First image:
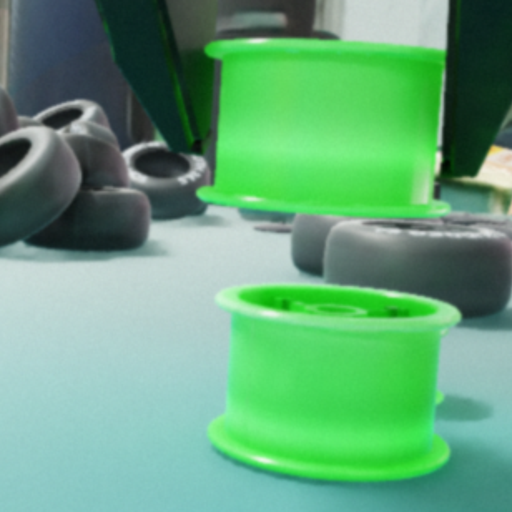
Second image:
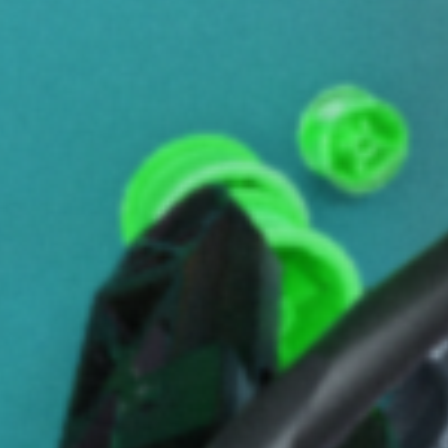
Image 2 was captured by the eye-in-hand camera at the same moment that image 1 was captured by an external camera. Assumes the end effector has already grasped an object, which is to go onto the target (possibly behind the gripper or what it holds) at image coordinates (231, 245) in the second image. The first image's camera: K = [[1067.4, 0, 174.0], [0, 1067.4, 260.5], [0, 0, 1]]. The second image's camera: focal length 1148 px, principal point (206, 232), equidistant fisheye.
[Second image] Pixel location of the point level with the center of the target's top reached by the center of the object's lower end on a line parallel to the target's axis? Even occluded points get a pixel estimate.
(208, 249)
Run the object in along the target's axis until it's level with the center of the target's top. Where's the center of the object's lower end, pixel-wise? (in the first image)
(314, 302)
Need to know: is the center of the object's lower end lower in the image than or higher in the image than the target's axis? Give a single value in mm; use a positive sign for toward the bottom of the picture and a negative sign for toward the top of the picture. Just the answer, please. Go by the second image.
0.1
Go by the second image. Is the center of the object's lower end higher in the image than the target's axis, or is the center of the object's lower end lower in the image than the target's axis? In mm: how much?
0.1 mm lower
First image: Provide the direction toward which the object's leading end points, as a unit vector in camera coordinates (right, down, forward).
[-0.05, 0.99, 0.13]
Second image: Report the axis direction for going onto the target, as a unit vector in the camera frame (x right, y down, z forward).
[-0.32, -0.35, 0.88]
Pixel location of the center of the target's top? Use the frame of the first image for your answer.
(336, 300)
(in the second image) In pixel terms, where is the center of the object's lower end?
(232, 274)
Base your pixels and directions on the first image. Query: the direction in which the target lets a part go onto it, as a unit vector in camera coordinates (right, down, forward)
[-0.05, 0.99, 0.11]
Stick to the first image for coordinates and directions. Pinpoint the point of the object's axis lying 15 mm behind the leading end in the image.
(329, 93)
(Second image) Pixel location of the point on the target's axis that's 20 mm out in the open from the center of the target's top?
(269, 284)
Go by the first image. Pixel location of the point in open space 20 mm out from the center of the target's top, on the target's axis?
(346, 156)
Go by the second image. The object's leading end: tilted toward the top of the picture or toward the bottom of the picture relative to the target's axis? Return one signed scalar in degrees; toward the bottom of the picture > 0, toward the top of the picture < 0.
-1
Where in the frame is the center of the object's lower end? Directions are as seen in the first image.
(321, 205)
